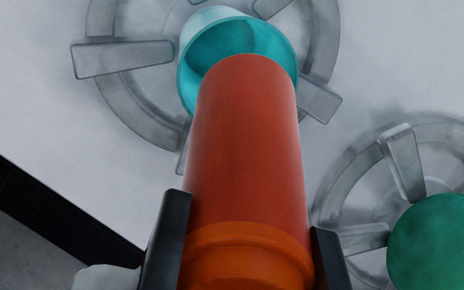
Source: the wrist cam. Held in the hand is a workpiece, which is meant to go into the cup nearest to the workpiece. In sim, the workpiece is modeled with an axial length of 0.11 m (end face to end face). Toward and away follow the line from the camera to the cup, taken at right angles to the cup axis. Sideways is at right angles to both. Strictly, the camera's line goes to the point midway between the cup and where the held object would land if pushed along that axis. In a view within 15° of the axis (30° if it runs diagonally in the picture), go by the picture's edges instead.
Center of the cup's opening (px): (238, 78)
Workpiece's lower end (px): (246, 96)
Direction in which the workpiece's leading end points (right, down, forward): [-0.01, -0.51, 0.86]
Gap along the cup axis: 16.2 mm
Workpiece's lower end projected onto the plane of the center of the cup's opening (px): (239, 83)
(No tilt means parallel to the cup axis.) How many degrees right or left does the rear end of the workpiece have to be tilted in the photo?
13° right.
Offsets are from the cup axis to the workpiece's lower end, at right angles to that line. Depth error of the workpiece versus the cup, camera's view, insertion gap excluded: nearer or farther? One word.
farther
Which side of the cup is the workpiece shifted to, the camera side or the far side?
The far side, 1.9 mm.
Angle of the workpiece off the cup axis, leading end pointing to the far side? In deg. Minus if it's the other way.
-5
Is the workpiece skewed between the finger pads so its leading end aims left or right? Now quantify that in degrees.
2 degrees left
